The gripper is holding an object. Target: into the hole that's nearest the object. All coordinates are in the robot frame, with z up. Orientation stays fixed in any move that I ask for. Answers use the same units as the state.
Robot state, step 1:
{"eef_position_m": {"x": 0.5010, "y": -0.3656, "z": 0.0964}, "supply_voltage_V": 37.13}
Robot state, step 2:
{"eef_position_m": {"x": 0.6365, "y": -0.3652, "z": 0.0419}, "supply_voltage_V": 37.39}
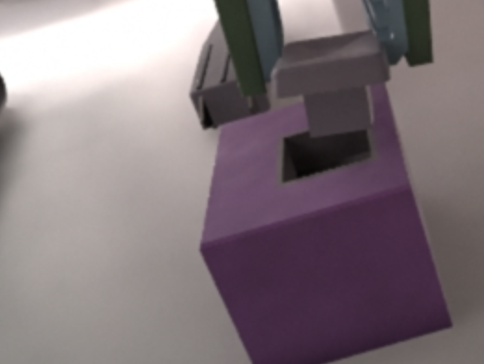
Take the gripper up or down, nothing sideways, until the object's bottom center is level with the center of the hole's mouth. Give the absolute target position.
{"x": 0.6365, "y": -0.3652, "z": 0.0364}
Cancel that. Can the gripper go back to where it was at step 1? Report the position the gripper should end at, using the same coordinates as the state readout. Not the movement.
{"x": 0.5010, "y": -0.3656, "z": 0.0964}
